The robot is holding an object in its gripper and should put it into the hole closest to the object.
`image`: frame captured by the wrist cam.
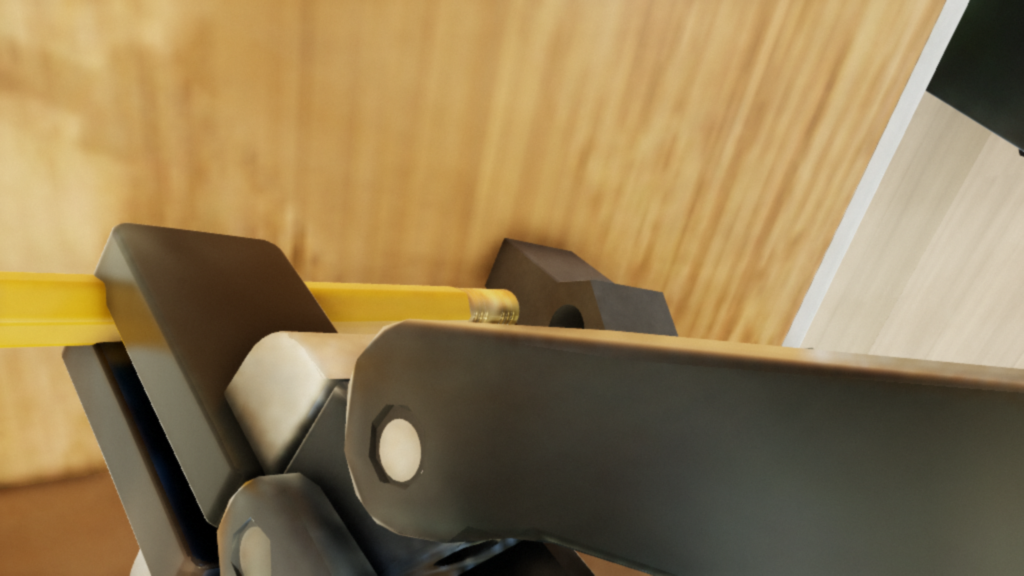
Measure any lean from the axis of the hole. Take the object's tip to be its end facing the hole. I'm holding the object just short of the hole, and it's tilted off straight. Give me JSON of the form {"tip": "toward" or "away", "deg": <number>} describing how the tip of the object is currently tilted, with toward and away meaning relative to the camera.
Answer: {"tip": "away", "deg": 18.0}
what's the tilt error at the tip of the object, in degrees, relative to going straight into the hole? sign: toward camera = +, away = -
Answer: -18.0°
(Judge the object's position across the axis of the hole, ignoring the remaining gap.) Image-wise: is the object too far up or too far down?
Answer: Too far up
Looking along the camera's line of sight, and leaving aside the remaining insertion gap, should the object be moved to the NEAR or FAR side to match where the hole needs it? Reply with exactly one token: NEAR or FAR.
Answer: NEAR
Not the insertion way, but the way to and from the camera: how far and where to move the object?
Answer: 3.4 mm closer to the camera
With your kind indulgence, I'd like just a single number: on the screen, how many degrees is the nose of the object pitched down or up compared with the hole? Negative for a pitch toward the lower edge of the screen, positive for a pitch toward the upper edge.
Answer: +5.2°
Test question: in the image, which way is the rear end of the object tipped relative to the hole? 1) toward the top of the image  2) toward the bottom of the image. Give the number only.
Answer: 2
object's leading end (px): (503, 310)
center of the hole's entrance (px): (565, 334)
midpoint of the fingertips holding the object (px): (173, 293)
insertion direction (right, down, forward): [0.81, 0.13, 0.57]
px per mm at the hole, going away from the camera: 3.5
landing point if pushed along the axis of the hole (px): (556, 318)
